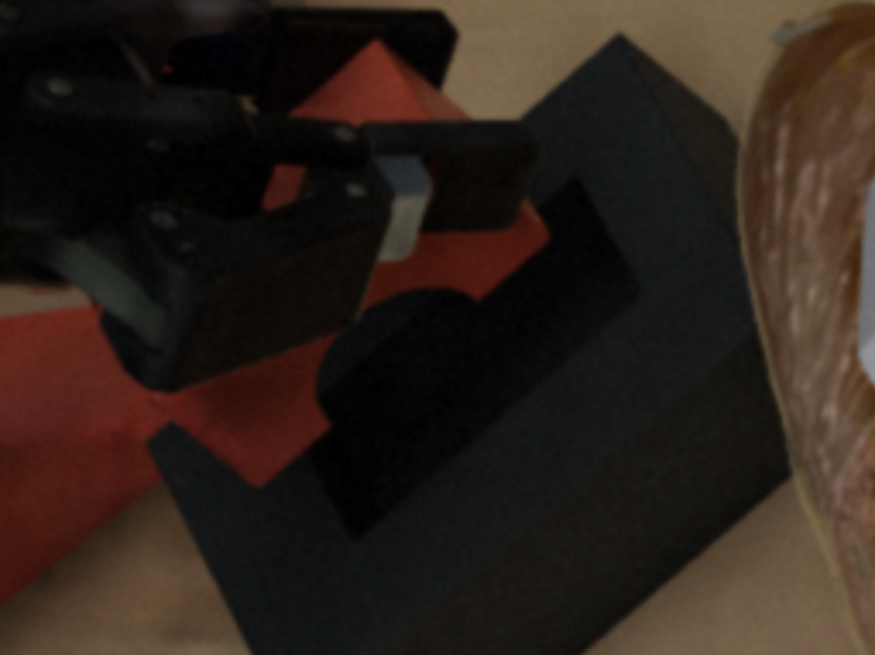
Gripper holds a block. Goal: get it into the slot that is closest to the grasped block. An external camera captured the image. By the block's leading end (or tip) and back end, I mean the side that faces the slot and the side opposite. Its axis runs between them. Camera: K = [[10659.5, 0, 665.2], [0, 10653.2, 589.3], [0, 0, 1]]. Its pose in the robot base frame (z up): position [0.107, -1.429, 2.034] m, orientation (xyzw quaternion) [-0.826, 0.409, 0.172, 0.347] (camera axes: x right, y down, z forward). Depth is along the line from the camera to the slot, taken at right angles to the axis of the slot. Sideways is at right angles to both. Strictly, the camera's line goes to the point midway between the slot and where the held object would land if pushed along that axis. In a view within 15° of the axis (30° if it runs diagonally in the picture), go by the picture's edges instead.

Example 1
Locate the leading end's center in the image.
(368, 305)
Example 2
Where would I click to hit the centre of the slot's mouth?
(465, 358)
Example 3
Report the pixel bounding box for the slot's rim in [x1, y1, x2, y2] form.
[289, 173, 644, 543]
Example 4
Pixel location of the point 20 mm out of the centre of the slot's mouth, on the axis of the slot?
(404, 311)
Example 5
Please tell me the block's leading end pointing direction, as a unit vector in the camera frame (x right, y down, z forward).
[0.51, 0.43, 0.75]
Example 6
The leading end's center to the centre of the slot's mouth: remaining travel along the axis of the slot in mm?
28.5 mm
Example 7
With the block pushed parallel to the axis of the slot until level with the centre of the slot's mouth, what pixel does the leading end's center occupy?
(455, 371)
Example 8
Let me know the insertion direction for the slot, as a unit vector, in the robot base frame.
[0.00, 0.00, -1.00]
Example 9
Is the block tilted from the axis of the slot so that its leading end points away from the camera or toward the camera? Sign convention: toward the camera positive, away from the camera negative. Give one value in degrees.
-4
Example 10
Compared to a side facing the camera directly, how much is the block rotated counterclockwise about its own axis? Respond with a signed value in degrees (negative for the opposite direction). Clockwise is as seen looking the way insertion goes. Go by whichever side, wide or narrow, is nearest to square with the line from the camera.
-13
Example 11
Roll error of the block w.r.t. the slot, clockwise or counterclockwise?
Counterclockwise
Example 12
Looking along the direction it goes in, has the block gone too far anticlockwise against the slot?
Yes
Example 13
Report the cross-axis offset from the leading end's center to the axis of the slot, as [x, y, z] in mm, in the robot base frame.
[3.3, 0.0, 0.0]
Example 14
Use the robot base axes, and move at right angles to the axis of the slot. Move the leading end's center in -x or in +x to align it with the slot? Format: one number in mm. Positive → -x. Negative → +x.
-3.3
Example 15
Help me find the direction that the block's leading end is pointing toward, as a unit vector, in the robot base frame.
[-0.03, 0.07, -1.00]
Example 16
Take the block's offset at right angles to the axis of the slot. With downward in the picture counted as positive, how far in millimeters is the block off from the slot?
+3.3 mm
